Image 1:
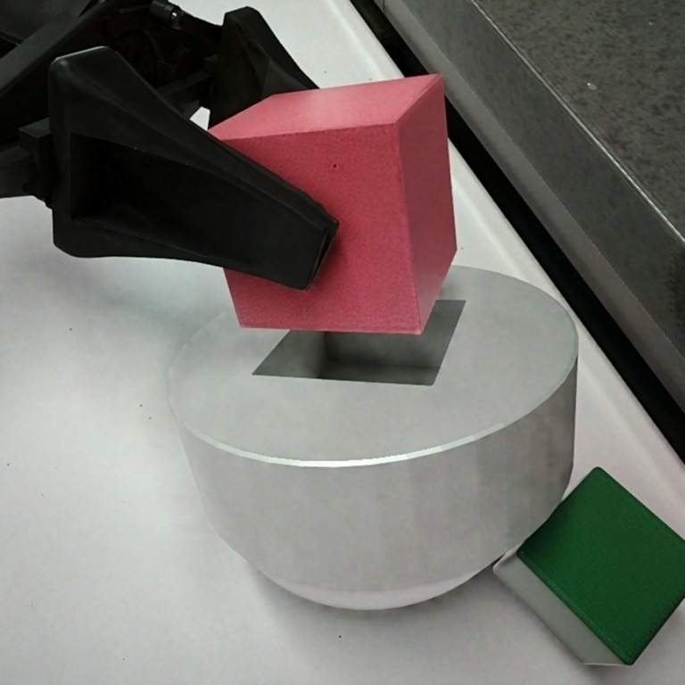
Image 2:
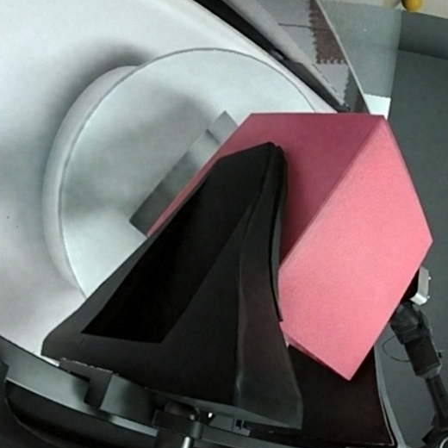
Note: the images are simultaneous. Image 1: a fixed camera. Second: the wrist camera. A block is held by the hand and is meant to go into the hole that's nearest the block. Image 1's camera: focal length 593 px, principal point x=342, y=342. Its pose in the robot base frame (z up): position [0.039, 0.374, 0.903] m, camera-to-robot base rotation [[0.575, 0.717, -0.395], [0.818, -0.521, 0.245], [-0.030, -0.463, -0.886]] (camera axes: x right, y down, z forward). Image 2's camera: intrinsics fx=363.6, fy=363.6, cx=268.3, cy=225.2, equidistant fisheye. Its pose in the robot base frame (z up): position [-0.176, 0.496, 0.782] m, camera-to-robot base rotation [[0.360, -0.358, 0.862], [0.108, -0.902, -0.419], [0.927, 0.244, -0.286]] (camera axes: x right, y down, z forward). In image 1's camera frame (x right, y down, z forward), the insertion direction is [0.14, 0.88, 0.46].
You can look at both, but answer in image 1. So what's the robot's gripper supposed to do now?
Tilt the block's back end 4° farther from the camera, pivoting on its leading end. Move the block 0.001 m right. Then push it straight in.
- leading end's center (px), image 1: x=355, y=287
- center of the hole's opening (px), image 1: x=365, y=335
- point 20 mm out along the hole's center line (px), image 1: x=357, y=283
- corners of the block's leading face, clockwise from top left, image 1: x=307, y=252, x=457, y=250, x=421, y=335, x=239, y=328
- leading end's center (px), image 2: x=246, y=218
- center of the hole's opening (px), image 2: x=224, y=209
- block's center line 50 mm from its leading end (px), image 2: x=343, y=253
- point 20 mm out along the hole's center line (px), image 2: x=248, y=216
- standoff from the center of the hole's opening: 0.019 m
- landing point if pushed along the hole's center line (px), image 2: x=223, y=211
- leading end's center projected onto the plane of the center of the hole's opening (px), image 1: x=362, y=335
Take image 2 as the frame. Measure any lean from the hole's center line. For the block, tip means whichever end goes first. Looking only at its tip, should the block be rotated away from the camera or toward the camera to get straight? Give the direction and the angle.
Away from the camera, 4°
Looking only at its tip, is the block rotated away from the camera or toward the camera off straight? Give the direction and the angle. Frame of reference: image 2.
Toward the camera, 4°
